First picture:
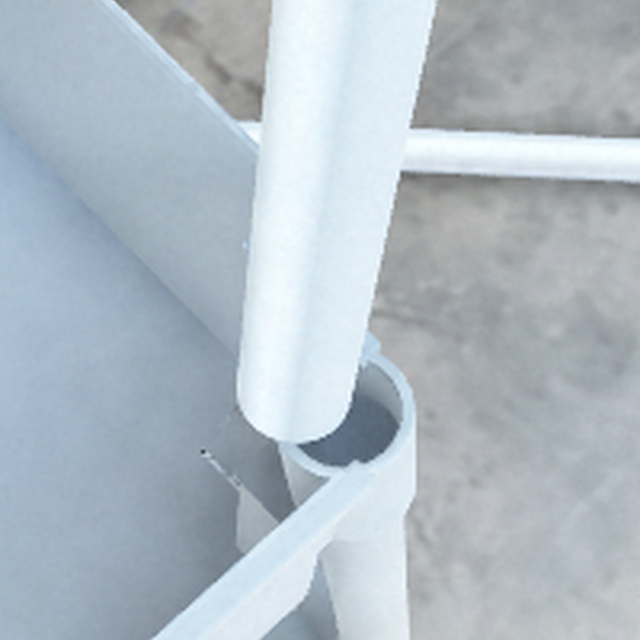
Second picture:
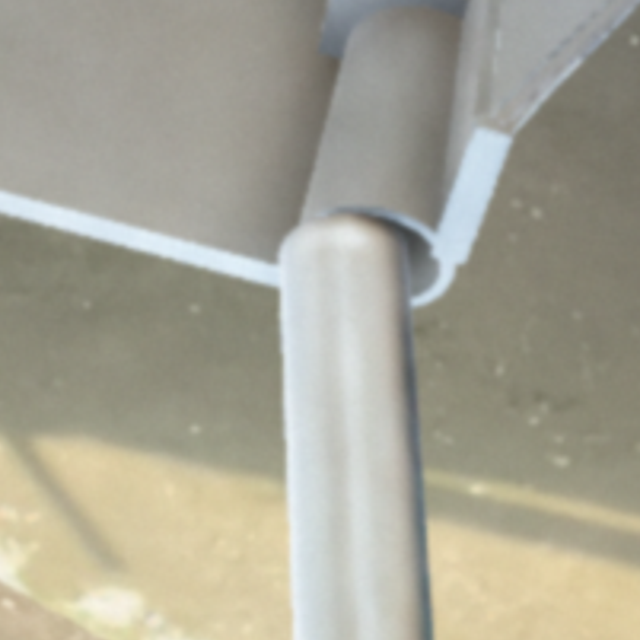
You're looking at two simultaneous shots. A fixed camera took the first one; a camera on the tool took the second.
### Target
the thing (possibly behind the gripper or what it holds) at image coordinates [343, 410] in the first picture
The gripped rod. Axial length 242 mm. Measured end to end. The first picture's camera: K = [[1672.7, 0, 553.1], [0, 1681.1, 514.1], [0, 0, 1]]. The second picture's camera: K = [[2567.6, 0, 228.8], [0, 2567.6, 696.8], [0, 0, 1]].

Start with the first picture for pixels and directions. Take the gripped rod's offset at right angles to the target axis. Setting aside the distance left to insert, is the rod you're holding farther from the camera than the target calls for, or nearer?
Farther
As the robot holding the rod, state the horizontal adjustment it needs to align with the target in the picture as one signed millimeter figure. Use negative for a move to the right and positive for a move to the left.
-6 mm
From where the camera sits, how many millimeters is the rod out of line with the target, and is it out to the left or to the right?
6 mm, to the left
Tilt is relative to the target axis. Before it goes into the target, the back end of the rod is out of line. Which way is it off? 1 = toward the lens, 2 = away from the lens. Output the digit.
2
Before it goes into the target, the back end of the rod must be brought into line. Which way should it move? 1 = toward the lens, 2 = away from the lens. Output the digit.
1
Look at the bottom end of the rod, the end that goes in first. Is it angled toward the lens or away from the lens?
toward
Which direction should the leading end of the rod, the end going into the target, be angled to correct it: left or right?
right
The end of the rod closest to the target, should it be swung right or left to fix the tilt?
It should be swung right.
